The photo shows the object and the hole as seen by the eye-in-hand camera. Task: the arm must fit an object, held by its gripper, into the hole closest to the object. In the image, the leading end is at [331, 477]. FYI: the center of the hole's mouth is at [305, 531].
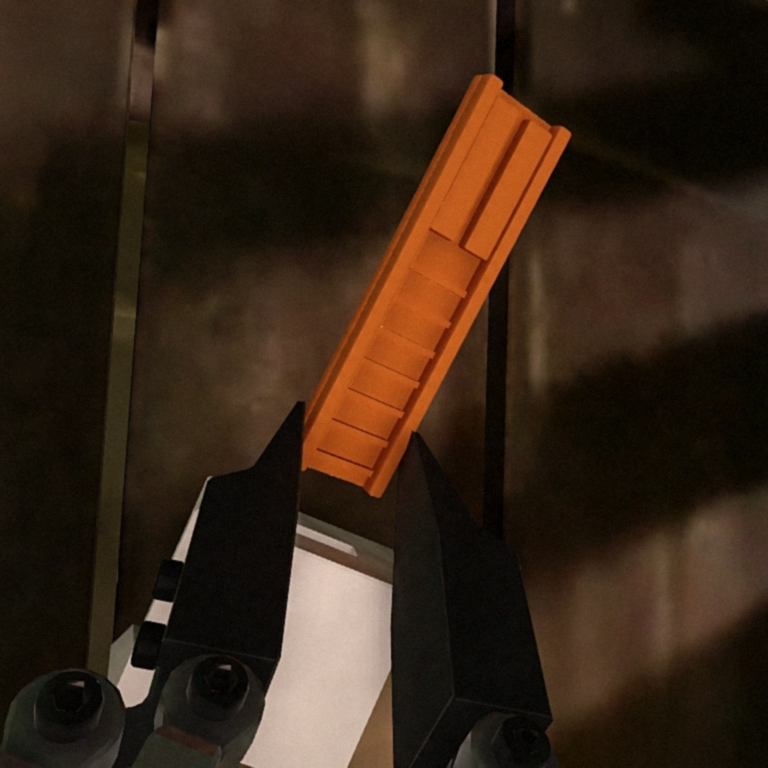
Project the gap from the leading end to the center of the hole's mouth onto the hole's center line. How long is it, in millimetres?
10.7 mm
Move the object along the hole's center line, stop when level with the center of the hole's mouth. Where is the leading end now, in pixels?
[307, 532]
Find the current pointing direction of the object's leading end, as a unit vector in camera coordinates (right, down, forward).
[-0.46, 0.88, 0.11]
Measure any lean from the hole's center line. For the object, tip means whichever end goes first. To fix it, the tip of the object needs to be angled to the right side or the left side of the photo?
It needs to be angled to the right side.
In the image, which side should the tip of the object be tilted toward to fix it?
Right
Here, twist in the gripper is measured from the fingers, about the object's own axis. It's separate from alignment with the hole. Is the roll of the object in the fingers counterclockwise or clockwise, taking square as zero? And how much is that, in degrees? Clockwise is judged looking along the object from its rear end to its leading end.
counterclockwise, 17°
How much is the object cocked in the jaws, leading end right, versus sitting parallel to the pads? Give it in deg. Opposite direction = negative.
-11
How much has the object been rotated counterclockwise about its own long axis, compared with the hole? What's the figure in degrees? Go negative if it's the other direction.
19
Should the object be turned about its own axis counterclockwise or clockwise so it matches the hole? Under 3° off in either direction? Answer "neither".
clockwise
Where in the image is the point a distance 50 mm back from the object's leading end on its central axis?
[463, 222]
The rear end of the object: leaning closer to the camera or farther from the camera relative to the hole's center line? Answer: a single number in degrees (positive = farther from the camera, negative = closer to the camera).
-6
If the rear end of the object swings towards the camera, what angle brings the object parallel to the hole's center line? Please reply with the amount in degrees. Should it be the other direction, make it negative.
-6
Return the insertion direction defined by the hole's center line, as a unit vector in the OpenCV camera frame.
[-0.41, 0.91, 0.00]
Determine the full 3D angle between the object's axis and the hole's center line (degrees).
7°
